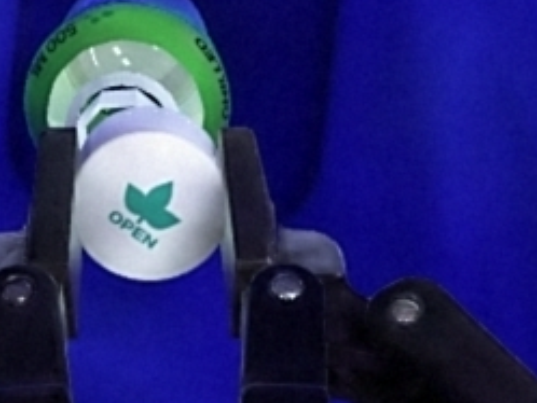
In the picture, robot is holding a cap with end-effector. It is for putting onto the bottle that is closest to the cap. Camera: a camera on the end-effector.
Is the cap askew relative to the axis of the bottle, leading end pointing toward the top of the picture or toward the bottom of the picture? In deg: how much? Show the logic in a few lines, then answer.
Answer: Leading end at [148, 176]
20 mm back along its center line: [149, 207]
If it were straight, that would be at [148, 205]
The difference has a component of 1.9 px toward the bottom of the picture
At about 5.11 px/mm, that's 1.9 / 5.11 = 0.4 mm
Its tail end leans asin(0.4 / 20) = 1° that way, so its leading end points toward the top of the picture
Final answer: 1 degree up

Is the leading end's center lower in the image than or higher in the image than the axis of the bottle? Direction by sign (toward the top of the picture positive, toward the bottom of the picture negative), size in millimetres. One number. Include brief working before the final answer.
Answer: Leading end at [148, 176], bottle at [121, 145]
Gap along the axis ≈ 48.4 mm
Pushed straight on, it lands at [149, 125]
Its miss has a component of 20.5 px toward the top of the picture
Scale that way ≈ 3.76 px/mm
Offset = 20.5 / 3.76 = 5.5 mm
Final answer: 5.5

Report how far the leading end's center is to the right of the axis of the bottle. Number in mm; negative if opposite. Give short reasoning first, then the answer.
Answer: Leading end at [148, 176], bottle at [121, 145]
Gap along the axis ≈ 48.4 mm
Pushed straight on, it lands at [149, 125]
Its miss has a component of 28.1 px to the right
Scale that way ≈ 3.93 px/mm
Offset = 28.1 / 3.93 = 7.2 mm
Final answer: 7.2

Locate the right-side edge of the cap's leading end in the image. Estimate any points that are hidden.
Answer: [222, 175]

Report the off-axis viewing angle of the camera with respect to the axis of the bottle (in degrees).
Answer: 14
